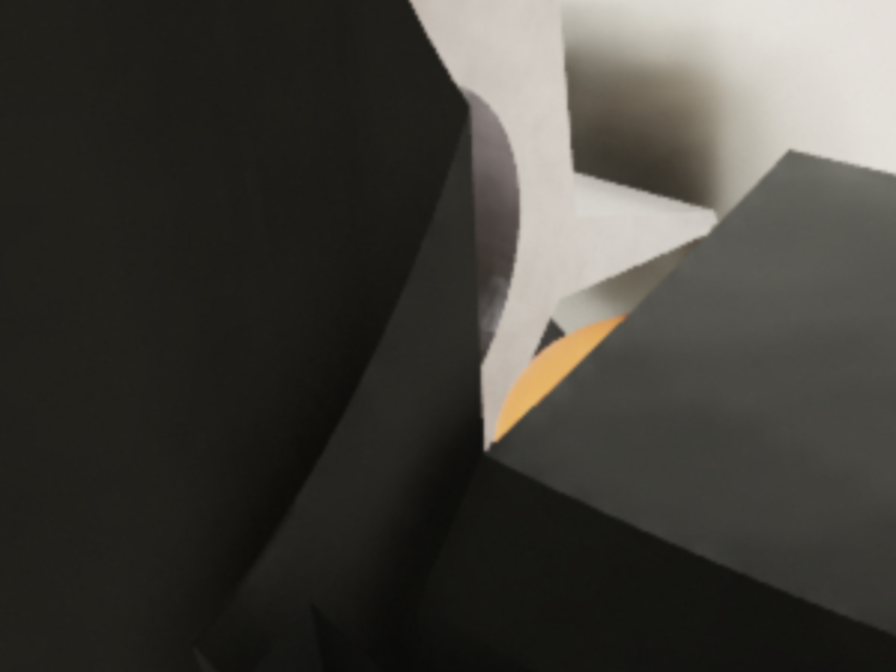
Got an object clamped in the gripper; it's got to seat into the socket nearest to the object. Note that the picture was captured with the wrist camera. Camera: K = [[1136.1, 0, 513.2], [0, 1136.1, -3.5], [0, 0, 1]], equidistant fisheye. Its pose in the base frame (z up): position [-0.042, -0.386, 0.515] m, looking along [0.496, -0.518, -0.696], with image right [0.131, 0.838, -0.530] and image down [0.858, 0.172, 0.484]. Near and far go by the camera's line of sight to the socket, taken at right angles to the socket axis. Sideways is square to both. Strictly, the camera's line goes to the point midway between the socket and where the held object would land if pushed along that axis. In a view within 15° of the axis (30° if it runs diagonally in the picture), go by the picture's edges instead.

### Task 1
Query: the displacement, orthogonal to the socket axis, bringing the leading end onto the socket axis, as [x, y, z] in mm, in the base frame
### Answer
[-12.8, 0.0, 3.5]
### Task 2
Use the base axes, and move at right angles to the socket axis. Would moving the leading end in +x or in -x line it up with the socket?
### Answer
-x
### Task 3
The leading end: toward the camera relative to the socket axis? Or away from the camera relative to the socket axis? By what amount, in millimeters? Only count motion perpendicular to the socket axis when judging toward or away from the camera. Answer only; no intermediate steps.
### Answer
Away, 12.6 mm
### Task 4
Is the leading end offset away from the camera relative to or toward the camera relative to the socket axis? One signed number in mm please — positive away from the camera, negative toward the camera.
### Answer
12.6
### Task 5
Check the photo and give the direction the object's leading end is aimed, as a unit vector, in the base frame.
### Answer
[-0.01, -1.00, 0.01]
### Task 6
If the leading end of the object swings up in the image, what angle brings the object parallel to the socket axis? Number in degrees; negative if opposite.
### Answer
0
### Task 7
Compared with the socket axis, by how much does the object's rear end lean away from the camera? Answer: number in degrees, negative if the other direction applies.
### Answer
1
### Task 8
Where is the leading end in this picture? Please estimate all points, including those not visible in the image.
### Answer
(514, 408)
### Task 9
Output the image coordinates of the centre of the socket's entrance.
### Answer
(399, 298)
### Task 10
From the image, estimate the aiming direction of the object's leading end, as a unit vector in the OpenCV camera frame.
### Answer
[-0.85, -0.17, 0.51]
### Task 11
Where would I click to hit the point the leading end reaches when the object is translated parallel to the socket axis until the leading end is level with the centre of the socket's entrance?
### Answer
(461, 386)
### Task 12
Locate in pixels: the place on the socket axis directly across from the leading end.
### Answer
(458, 321)
